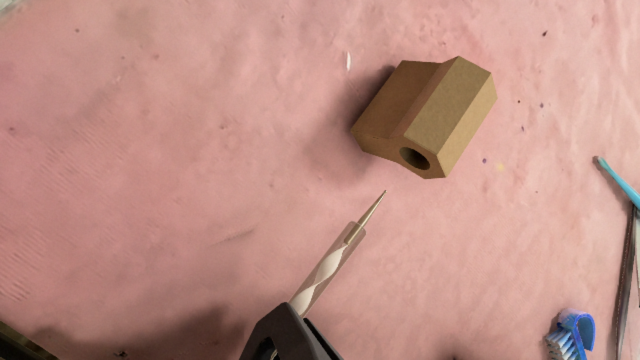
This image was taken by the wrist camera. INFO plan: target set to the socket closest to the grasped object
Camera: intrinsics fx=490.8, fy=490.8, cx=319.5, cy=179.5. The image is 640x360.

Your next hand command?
Tilt the grasped object's rear end 3° to the right and 5° toward the viewer, pivoting on its leading end. Move the grasped object 1.9 mm to the right and 3.8 mm toward the viewer. Then slide it straight in.
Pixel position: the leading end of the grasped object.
(386,190)
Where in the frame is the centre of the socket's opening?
(414,158)
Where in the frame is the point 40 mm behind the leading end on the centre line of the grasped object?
(319,278)
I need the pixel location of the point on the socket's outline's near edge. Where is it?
(418,152)
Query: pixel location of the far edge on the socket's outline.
(410,164)
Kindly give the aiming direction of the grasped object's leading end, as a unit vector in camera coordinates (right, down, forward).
[0.61, -0.77, 0.19]
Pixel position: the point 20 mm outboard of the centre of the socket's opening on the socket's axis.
(385,201)
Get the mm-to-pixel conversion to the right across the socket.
2.7
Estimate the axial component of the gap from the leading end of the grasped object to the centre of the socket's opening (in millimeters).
15.1 mm
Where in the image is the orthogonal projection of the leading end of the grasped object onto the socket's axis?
(392,190)
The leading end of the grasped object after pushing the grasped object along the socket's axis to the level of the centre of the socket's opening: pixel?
(407,159)
